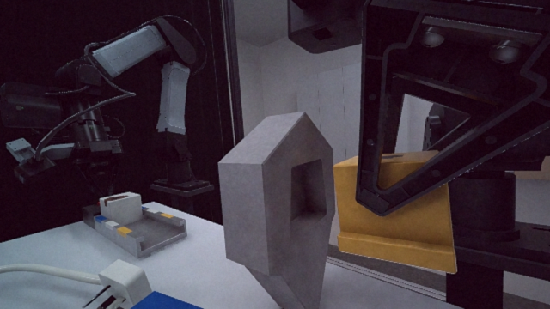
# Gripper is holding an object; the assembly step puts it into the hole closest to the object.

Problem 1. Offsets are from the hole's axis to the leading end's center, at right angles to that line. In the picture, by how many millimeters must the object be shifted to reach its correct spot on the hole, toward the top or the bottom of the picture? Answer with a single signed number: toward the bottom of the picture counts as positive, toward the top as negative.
+2.3 mm
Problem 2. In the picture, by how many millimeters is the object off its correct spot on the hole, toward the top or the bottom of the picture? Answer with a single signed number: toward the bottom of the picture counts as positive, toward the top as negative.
-2.3 mm
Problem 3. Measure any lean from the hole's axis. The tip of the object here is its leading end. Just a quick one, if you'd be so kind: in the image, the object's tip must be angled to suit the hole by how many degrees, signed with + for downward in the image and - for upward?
-4°
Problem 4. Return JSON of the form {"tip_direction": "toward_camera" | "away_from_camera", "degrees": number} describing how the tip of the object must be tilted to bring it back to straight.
{"tip_direction": "toward_camera", "degrees": 2}
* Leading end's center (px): (349, 195)
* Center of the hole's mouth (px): (310, 195)
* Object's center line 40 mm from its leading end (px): (430, 198)
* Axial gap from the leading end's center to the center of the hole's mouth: 25.7 mm
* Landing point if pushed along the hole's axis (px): (310, 191)
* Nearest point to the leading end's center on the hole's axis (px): (348, 199)
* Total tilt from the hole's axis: 4 deg
